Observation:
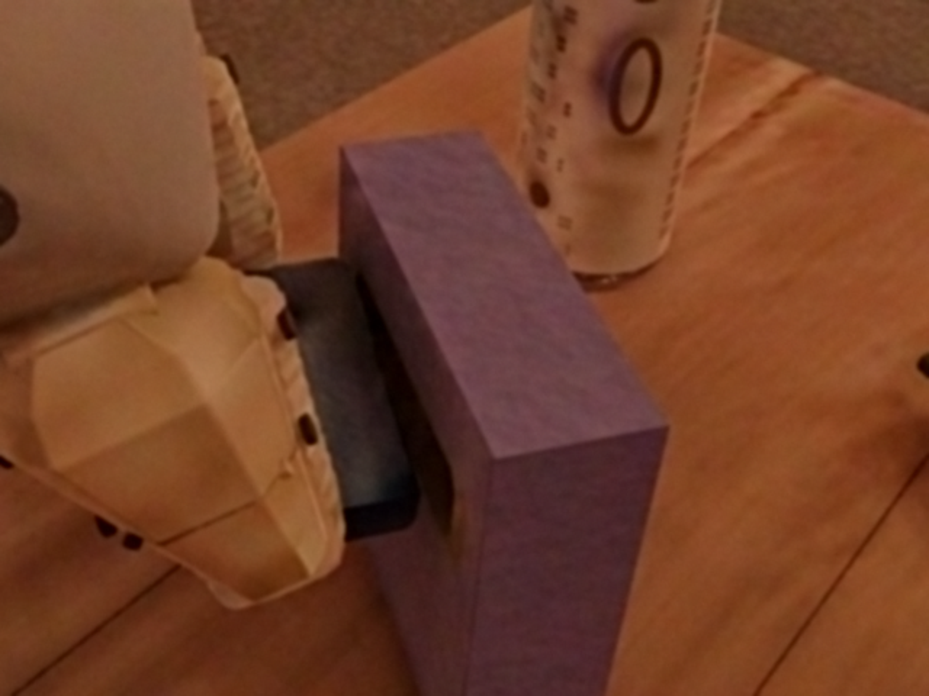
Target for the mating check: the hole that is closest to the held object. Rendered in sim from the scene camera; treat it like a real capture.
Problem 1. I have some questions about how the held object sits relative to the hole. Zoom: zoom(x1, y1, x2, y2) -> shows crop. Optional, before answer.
zoom(170, 160, 660, 650)
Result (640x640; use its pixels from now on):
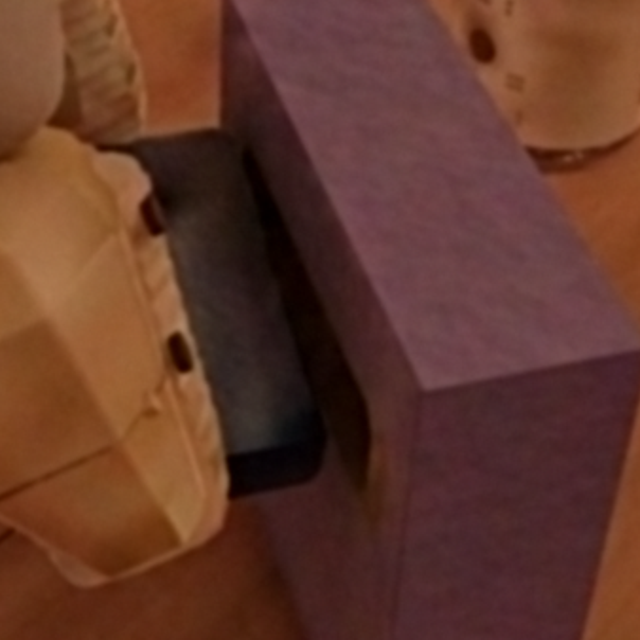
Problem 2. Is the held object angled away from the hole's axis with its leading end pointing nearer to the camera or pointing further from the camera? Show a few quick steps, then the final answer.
If it were straight, the held object would be seen about 77° from end-on
It's seen about 79° from end-on
Its rear end leans 79 - 77 = 2° further from the camera, so its leading end points nearer to the camera
=> Nearer
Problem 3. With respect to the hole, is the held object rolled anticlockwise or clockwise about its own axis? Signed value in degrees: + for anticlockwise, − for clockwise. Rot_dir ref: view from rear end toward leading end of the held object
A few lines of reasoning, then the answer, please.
Across its leading end, its midline runs from [232, 148] to [329, 457]
Matched to the hole, that would run from [231, 173] to [331, 433]
So it's rolled about 11° clockwise
=> -11
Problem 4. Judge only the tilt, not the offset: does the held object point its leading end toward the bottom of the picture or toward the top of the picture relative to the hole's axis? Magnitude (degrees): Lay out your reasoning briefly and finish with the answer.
Leading end at [277, 292]
10 mm back along its center line: [227, 301]
If it were straight, that would be at [227, 301]
The difference has a component of 0.0 px toward the bottom of the picture
At about 5.16 px/mm, that's 0.0 / 5.16 = 0.0 mm
Its rear end leans asin(0.0 / 10) = 0° that way
=> 0 degrees
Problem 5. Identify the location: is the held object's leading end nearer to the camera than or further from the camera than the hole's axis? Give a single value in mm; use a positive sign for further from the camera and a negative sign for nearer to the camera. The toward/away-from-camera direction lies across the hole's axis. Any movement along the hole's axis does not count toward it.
+2.1
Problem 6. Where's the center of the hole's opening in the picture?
[299, 307]
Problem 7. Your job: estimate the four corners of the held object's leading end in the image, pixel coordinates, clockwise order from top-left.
[233, 124], [333, 435], [326, 478], [230, 172]
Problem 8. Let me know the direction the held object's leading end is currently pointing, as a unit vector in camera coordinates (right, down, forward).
[0.95, -0.16, 0.25]
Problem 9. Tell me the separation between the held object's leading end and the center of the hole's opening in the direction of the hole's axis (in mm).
3.3 mm
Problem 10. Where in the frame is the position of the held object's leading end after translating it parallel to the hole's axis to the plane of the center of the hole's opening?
[293, 289]
